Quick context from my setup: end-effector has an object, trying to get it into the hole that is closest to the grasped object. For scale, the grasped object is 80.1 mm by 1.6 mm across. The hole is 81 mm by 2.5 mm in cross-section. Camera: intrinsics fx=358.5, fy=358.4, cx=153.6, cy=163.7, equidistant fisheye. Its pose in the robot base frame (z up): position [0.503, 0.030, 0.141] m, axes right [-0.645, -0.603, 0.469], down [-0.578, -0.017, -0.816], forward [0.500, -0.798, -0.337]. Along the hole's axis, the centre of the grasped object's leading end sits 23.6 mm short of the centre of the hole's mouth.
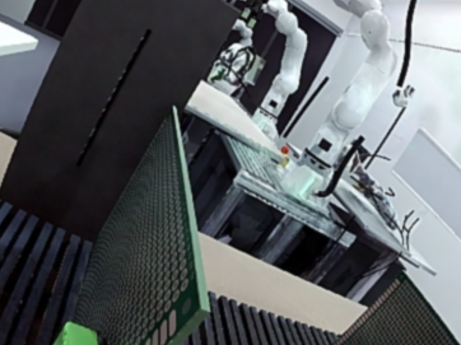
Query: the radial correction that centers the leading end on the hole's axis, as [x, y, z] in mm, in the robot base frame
[18.6, 17.2, 23.2]

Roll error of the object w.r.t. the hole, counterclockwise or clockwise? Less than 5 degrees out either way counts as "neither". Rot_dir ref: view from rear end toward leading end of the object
neither

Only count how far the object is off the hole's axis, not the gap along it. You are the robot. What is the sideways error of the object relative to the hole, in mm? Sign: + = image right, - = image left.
+20.7 mm

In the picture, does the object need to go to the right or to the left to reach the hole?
It needs to go to the left.

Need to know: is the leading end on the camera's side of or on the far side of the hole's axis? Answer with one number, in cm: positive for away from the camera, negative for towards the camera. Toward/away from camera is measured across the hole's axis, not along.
2.75

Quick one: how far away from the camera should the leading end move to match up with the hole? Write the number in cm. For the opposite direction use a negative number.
-2.75

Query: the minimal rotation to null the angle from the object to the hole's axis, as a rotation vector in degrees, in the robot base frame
[0, 0, 1]

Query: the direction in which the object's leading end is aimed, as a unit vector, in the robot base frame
[0.66, -0.75, -0.01]

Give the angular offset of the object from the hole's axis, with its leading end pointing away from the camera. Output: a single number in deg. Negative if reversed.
1
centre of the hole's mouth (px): (110, 100)
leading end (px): (131, 179)
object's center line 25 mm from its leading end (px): (127, 204)
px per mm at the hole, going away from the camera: 1.9
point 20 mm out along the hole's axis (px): (105, 110)
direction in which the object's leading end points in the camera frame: [0.02, -0.37, 0.93]
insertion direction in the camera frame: [0.01, -0.38, 0.93]
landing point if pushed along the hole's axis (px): (134, 160)
